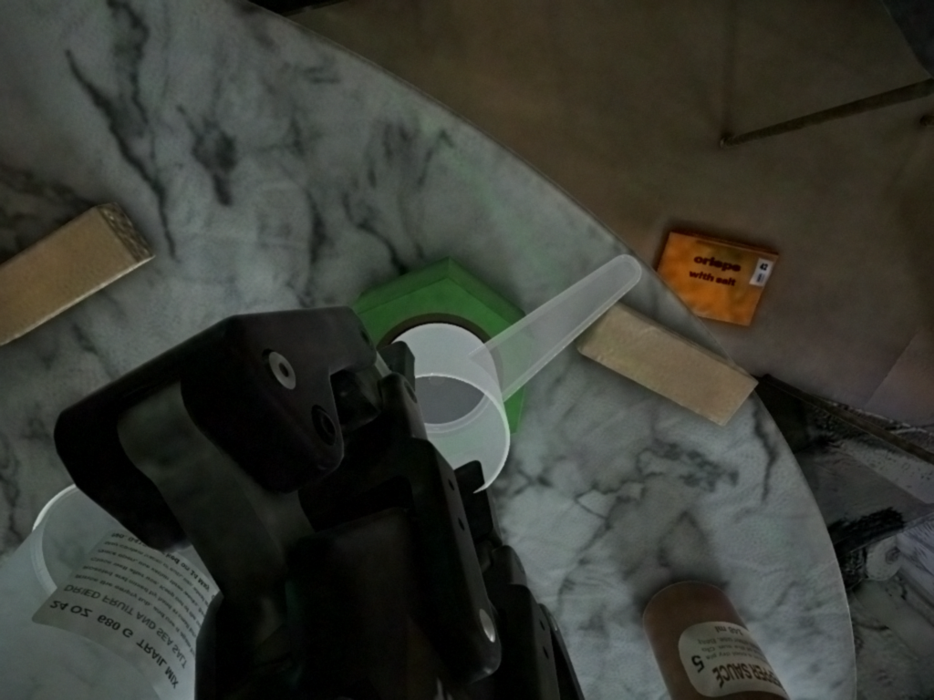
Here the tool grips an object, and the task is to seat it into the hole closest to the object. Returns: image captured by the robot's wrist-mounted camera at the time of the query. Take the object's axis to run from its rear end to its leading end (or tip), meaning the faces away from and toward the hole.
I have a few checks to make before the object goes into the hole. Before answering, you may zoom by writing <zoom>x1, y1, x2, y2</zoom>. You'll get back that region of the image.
<zoom>350, 280, 580, 510</zoom>
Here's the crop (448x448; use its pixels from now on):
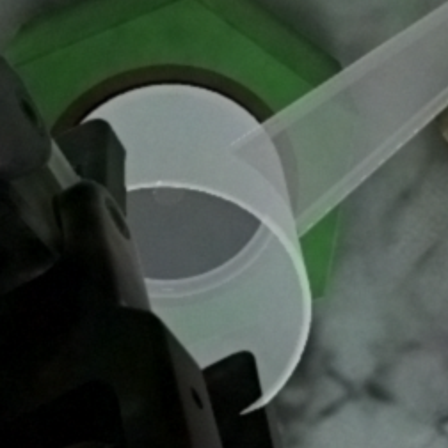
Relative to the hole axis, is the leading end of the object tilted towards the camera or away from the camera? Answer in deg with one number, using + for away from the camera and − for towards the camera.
0
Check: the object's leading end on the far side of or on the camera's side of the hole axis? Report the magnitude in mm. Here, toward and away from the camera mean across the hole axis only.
camera's side, 1.9 mm
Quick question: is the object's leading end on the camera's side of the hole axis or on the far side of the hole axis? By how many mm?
camera's side, 1.9 mm
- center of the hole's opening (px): [166, 191]
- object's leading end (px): [168, 190]
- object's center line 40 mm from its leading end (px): [162, 293]
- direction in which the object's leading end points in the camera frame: [-0.03, -0.37, 0.93]
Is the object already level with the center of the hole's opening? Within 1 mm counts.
no
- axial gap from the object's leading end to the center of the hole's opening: 3.3 mm
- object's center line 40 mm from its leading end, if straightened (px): [160, 294]
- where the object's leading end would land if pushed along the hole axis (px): [169, 182]
